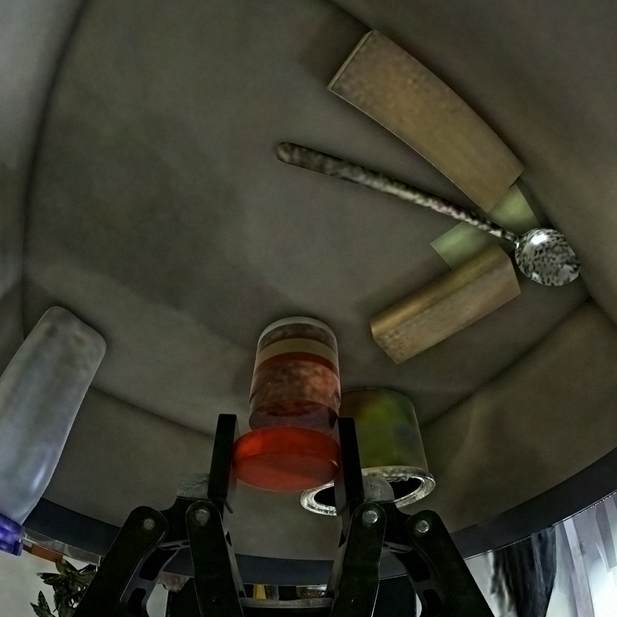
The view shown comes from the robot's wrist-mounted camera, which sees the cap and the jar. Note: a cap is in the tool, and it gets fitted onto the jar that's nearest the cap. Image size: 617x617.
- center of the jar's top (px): [293, 424]
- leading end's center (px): [286, 452]
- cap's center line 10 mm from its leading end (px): [285, 474]
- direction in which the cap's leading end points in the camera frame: [0.01, -0.63, 0.77]
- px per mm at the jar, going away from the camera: 1.1
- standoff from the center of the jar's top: 0.0148 m
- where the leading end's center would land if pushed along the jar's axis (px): [286, 421]
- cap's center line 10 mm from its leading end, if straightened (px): [285, 474]
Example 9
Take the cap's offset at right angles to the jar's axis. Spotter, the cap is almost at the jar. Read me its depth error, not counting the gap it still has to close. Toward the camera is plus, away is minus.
+2.7 mm
